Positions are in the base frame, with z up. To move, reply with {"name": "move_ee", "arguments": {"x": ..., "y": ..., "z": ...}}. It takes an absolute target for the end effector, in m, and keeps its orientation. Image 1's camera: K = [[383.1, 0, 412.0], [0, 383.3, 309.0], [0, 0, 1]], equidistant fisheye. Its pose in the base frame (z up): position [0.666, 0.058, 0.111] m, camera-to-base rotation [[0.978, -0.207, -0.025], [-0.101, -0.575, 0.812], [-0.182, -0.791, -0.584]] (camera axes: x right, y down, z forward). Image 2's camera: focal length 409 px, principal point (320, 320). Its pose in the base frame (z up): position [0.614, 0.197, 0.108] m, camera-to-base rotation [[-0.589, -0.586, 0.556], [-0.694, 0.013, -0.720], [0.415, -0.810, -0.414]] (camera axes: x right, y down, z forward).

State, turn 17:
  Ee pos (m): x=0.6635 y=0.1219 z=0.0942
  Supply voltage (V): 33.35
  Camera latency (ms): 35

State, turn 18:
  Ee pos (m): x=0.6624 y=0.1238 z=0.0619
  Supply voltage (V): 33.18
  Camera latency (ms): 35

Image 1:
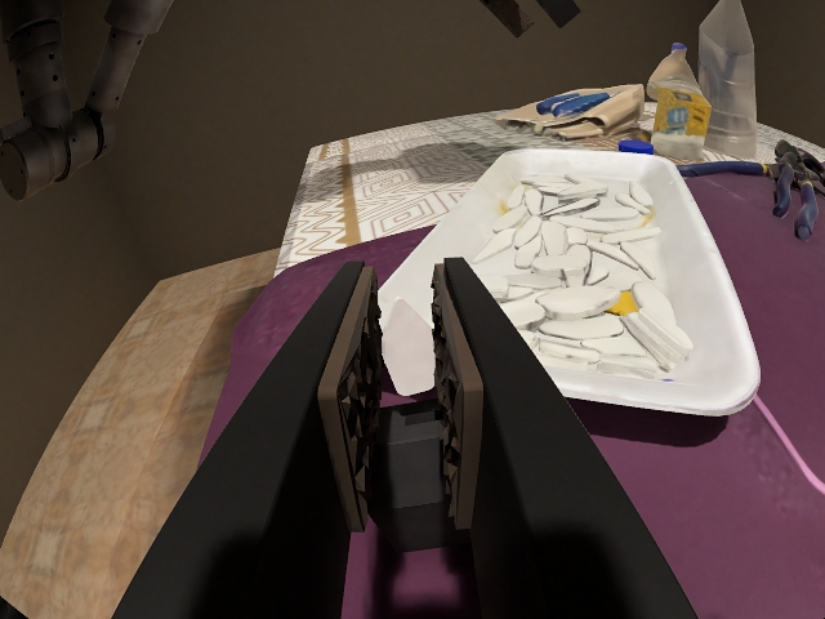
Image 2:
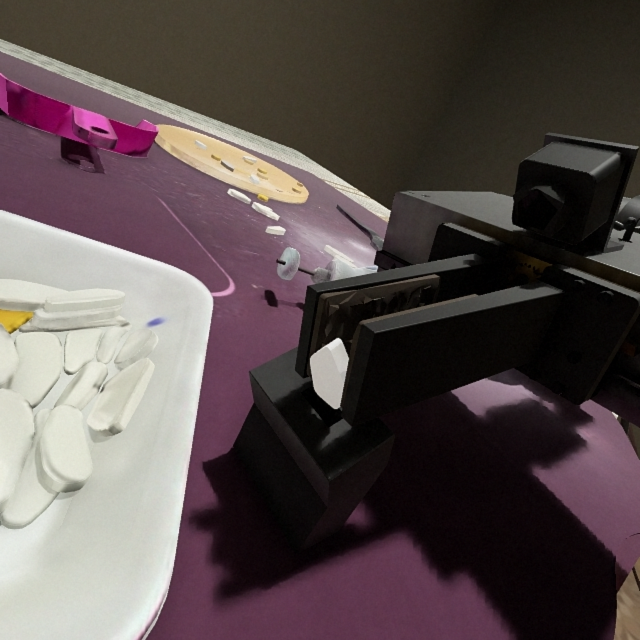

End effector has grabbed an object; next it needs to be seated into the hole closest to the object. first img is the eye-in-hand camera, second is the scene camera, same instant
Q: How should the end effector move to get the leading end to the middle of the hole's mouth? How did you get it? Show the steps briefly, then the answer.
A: Now at x=0.6624 y=0.1238 z=0.0619
Move by x=0.0031 y=-0.0032 z=-0.0061
x: 0.6624 + 0.0031 = 0.6655
y: 0.1238 - 0.0032 = 0.1206
z: 0.0619 - 0.0061 = 0.0558
Final answer: {"name": "move_ee", "arguments": {"x": 0.6655, "y": 0.1206, "z": 0.0558}}
